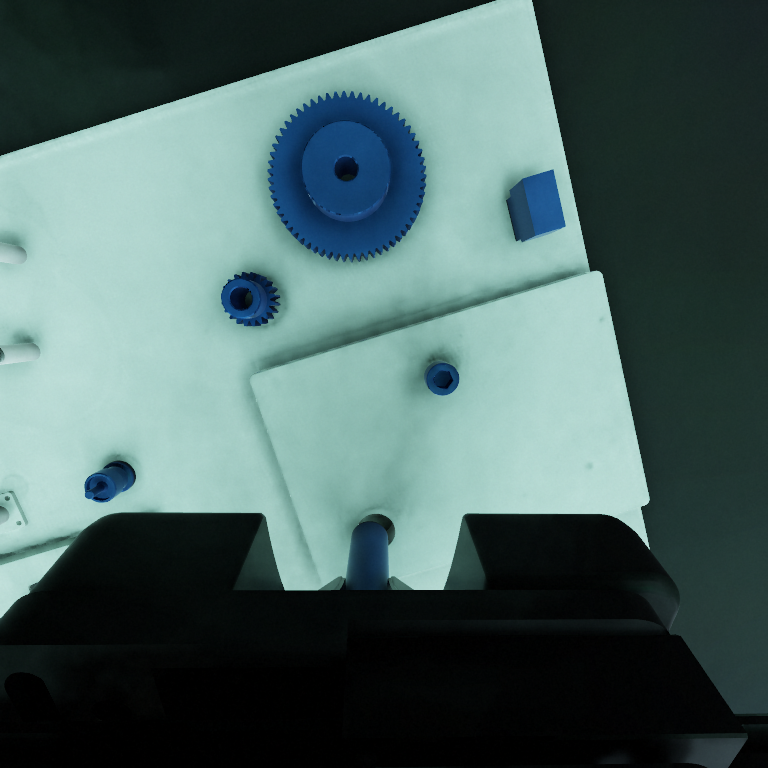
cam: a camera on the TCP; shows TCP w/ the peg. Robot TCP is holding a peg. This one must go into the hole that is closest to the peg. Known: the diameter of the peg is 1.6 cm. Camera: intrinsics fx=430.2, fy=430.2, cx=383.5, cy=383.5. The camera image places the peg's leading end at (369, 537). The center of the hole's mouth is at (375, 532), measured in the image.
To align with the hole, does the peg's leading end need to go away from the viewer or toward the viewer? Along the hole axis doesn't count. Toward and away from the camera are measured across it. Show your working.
Leading end at (369, 537), hole at (375, 532)
Gap along the axis ≈ 1.5 mm
Pushed straight in, it lands at (369, 536)
Its miss has a component of 3.8 px away from the viewer
Scale that way ≈ 2.13 px/mm
Offset = 3.8 / 2.13 = 1.8 mm
=> Toward
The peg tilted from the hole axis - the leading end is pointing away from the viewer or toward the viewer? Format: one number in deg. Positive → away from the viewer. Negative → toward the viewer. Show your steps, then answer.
Leading end at (369, 537)
30 mm back along its center line: (367, 579)
If it were straight, that would be at (369, 579)
The difference has a component of 0.3 px toward the viewer
At about 2.51 px/mm, that's 0.3 / 2.51 = 0.1 mm
Its back end leans asin(0.1 / 30) = 0° that way
=> 0
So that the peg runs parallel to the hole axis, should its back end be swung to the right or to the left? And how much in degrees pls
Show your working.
Leading end at (369, 537)
30 mm back along its center line: (367, 579)
If it were straight, that would be at (369, 579)
The difference has a component of 2.1 px to the left
At about 2.74 px/mm, that's 2.1 / 2.74 = 0.8 mm
Its back end leans asin(0.8 / 30) = 2° that way, so its leading end points to the right
=> 2 degrees right
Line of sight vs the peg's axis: 28 degrees
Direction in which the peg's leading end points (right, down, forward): [-0.01, -0.15, 0.99]
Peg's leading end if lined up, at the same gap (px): (375, 533)
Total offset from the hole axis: 3.3 mm
